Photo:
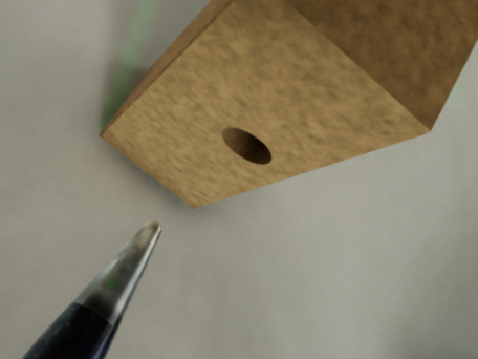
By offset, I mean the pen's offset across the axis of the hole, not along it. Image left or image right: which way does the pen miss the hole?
Image left
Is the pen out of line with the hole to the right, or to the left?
left
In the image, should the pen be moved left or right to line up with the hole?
Right
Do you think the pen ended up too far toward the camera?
Yes
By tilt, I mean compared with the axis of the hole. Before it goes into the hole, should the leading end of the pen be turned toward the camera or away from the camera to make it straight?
toward
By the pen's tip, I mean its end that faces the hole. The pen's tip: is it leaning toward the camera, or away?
away
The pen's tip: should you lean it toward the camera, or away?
toward
